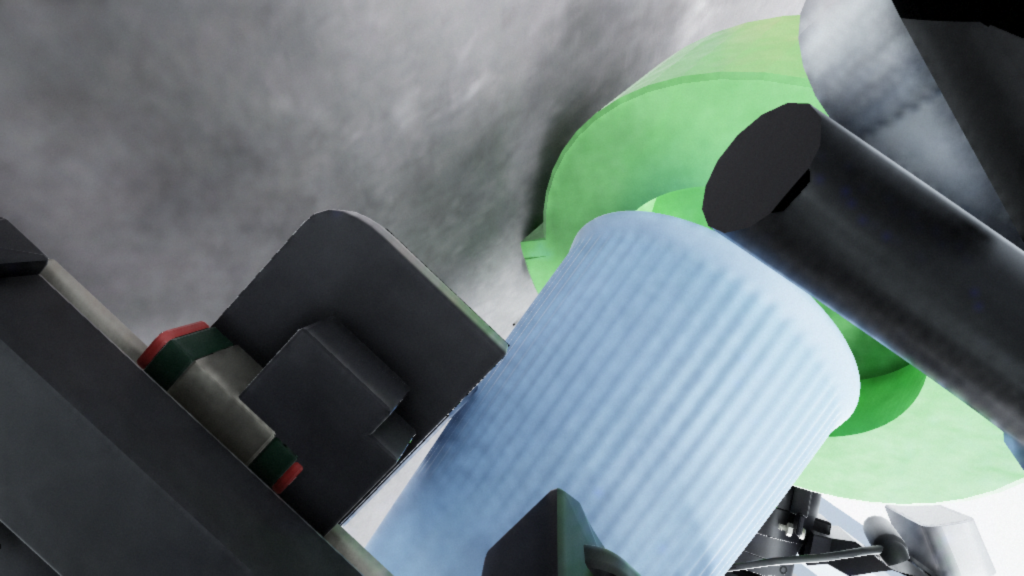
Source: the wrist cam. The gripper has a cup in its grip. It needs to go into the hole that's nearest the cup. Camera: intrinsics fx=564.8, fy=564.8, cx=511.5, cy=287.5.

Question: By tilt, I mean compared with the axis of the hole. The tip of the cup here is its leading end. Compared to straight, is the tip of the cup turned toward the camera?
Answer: Yes
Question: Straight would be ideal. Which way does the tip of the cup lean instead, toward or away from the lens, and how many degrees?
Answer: Toward the lens, 9.6°
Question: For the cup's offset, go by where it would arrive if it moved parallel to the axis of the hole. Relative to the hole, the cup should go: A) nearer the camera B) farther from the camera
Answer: B
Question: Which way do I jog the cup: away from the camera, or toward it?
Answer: away
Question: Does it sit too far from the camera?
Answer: No.
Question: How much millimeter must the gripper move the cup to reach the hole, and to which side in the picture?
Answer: 9 mm to the right
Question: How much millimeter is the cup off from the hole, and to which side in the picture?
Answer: 9 mm to the left
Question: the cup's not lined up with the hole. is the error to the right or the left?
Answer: to the left
